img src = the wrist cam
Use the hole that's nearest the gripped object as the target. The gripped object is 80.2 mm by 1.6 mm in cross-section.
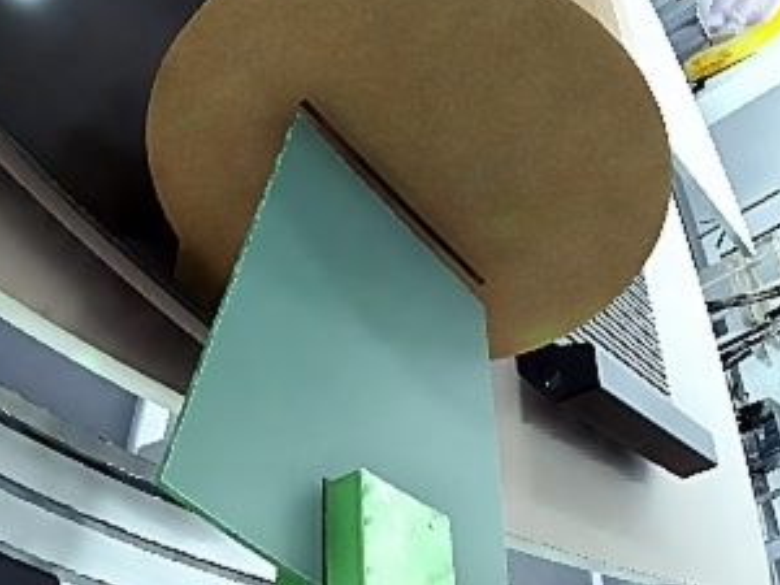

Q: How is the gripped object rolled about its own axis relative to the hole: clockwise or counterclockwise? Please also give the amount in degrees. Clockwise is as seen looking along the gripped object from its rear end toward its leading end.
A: Counterclockwise, 0.7°
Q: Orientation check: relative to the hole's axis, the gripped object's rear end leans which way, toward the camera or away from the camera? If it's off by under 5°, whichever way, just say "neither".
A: Toward
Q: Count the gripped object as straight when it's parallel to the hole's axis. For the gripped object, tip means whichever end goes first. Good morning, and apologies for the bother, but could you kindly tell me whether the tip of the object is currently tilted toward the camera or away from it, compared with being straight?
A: Away
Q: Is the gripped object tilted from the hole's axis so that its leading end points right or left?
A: Left
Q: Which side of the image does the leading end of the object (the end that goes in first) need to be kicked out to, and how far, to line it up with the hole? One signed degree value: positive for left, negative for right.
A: -4.1°
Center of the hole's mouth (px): (399, 200)
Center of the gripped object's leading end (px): (394, 217)
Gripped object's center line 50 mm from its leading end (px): (386, 334)
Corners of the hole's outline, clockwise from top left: (298, 103), (305, 98), (486, 282), (479, 285)
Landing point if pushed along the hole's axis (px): (398, 199)
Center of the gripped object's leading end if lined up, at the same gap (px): (395, 218)
